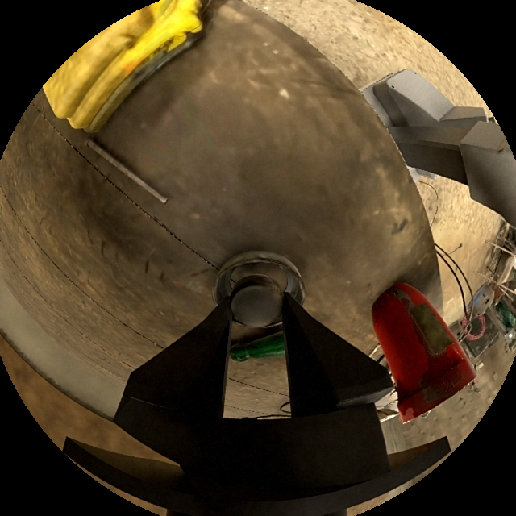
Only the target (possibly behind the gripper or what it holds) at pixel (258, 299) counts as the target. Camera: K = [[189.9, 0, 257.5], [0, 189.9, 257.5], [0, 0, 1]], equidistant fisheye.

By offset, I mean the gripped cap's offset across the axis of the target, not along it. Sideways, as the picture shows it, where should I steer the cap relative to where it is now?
Further right
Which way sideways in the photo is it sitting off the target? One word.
left
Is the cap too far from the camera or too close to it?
Too close to the camera, by 9 mm.
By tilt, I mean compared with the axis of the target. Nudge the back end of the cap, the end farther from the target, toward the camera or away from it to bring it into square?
Away from it
